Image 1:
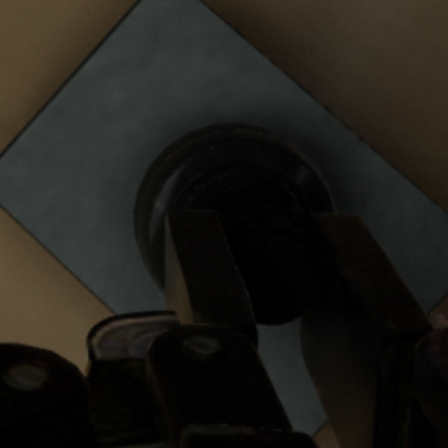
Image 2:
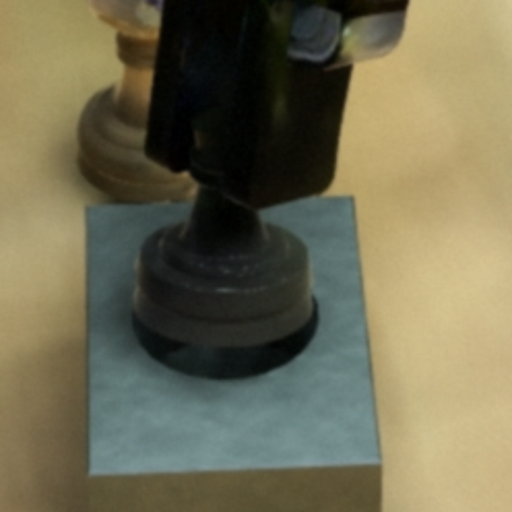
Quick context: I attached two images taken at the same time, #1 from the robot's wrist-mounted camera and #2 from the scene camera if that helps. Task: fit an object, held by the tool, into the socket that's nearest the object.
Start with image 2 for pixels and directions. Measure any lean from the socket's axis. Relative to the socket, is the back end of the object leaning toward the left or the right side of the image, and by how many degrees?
Toward the right side, 2.4 degrees
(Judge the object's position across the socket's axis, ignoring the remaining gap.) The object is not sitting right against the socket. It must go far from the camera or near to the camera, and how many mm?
Far from the camera, by 1.6 mm.
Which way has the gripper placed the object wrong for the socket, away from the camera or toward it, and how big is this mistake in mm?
Toward the camera, 1.6 mm.
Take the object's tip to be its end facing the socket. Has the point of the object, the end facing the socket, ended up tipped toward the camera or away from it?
Toward the camera
